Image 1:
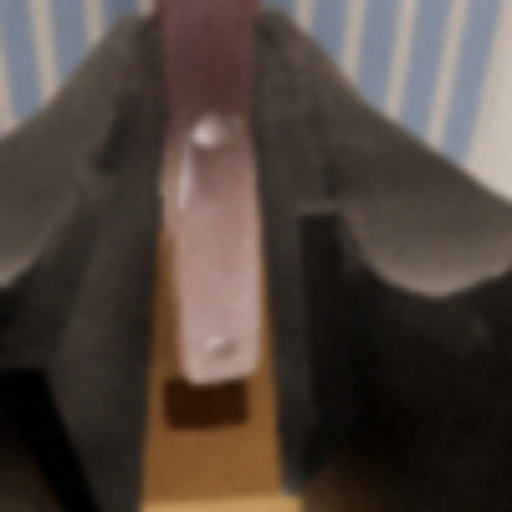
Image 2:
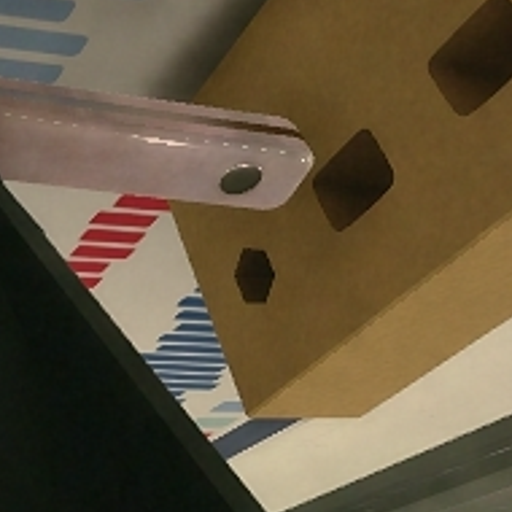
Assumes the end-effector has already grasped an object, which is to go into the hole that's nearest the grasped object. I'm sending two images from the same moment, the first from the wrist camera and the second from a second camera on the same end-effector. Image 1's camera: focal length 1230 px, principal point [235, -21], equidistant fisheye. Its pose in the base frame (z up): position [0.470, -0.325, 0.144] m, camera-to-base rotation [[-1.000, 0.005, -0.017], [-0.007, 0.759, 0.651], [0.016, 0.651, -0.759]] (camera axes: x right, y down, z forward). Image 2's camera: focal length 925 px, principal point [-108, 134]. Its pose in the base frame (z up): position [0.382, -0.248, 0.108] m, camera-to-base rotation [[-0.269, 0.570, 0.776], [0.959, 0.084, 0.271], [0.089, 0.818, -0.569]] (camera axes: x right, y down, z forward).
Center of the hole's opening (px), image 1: [206, 401]
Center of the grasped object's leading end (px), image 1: [217, 367]
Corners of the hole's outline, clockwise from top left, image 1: [161, 377], [245, 371], [252, 425], [165, 432]
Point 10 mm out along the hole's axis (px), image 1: [205, 370]
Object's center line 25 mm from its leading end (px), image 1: [214, 269]
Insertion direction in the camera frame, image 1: [-0.01, 0.76, 0.65]
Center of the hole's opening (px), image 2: [351, 181]
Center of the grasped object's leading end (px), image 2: [298, 167]
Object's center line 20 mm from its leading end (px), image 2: [172, 151]
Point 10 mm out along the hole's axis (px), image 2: [293, 176]
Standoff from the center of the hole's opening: 10.4 mm
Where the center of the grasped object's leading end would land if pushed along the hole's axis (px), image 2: [359, 172]
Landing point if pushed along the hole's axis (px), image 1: [217, 399]

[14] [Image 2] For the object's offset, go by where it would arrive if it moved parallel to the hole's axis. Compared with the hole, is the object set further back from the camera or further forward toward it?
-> Further forward

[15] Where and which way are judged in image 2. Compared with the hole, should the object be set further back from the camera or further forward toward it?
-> Further back

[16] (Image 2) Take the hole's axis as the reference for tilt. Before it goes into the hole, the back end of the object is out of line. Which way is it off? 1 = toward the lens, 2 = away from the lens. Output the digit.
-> 2

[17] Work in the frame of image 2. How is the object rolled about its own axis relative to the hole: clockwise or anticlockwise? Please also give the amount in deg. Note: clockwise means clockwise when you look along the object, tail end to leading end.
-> 8° anticlockwise

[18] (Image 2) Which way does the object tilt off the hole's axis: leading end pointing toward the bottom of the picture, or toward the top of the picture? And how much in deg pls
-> 2° down

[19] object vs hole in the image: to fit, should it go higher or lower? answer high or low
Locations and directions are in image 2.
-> low
